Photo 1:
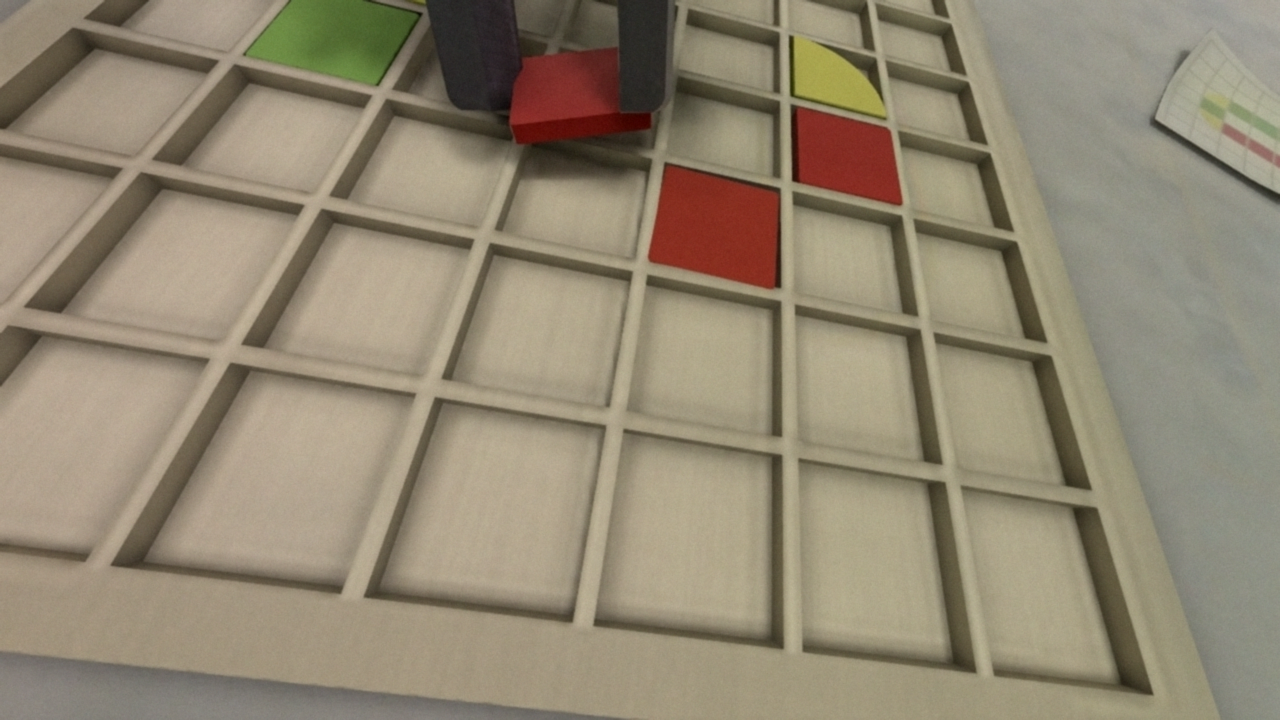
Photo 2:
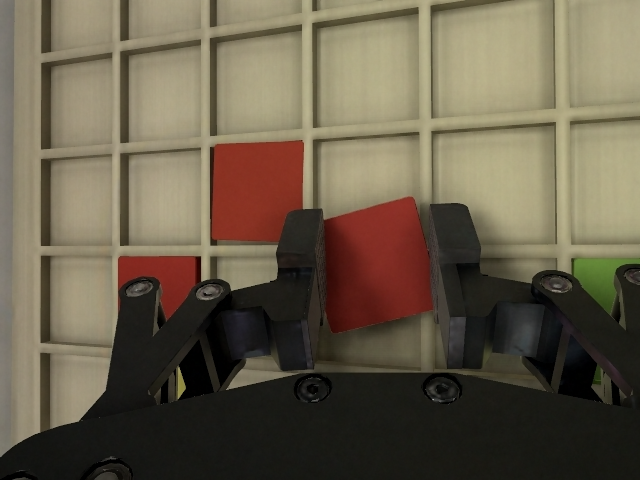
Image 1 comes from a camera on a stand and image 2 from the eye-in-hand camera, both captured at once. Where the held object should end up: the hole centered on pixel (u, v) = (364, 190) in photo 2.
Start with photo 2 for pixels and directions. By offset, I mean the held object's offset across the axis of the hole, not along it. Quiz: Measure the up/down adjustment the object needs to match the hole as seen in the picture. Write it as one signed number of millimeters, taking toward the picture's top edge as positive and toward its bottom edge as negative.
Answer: +17.7 mm
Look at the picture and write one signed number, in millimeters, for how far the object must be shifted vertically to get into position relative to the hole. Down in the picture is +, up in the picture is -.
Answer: -17.7 mm
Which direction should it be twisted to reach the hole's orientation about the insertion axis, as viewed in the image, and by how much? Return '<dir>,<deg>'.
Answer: clockwise,14
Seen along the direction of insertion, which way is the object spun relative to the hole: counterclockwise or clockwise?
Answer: It's spun counterclockwise.
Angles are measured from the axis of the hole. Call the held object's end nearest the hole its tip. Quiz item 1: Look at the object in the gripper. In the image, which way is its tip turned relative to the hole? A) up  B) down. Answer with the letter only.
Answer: A
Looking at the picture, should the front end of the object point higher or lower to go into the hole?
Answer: lower
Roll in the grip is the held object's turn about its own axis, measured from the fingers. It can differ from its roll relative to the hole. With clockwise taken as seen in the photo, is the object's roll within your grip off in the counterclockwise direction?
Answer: Yes
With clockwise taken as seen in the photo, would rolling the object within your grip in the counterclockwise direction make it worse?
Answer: Yes
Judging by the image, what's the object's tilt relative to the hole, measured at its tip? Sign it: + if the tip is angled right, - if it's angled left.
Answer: -12°
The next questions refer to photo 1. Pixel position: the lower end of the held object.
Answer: [581, 101]
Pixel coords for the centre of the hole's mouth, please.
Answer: [579, 191]
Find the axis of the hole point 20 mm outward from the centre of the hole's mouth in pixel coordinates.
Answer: [578, 89]
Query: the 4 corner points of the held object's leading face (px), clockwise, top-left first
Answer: [521, 79], [637, 65], [652, 128], [515, 145]
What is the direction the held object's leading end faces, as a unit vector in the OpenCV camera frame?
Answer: [0.05, 0.50, 0.86]
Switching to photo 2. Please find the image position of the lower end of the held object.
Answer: [371, 264]
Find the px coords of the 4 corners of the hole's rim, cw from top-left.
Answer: [312, 139], [420, 131], [420, 245], [312, 245]
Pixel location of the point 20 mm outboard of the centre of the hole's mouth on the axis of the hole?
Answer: [341, 180]
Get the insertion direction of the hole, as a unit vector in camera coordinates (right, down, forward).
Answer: [0.32, 0.01, 0.95]
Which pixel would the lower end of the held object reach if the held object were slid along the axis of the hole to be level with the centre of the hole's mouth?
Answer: [377, 263]
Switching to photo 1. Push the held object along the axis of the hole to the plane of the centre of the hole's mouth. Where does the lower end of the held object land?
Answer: [581, 127]
